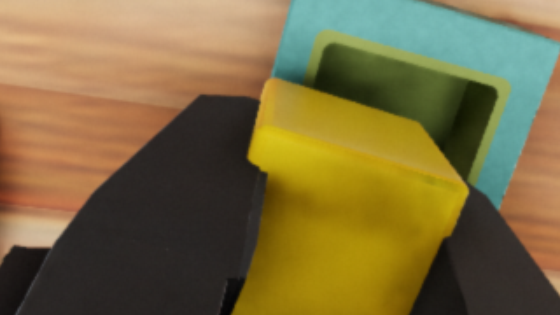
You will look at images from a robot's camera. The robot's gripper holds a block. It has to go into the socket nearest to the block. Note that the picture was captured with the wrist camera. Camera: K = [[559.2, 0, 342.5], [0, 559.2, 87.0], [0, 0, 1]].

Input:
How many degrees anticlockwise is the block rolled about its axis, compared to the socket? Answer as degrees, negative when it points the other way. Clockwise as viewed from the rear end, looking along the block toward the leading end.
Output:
-3
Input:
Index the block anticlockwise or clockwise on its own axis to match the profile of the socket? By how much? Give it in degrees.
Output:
3 degrees anticlockwise
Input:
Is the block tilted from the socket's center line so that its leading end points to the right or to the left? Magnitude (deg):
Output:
1 degree left
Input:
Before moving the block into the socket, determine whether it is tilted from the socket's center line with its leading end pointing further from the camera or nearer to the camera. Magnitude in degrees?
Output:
1 degree further
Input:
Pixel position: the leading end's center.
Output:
(320,174)
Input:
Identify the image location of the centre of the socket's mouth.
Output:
(387,150)
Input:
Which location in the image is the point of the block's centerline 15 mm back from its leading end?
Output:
(325,211)
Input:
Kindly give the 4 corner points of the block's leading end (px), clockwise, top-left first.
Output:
(267,73), (423,122), (368,265), (219,225)
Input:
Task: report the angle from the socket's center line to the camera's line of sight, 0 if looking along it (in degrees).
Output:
23
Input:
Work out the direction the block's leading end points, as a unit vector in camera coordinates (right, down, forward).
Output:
[-0.09, -0.23, 0.97]
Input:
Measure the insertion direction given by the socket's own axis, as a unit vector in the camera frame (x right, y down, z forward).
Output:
[-0.07, -0.26, 0.96]
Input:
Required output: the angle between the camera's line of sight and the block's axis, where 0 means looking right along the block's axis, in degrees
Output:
22
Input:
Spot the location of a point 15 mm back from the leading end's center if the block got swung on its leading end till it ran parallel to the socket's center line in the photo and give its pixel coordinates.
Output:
(323,213)
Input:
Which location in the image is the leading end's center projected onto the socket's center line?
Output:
(389,156)
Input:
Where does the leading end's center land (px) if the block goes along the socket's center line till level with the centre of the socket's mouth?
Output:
(320,167)
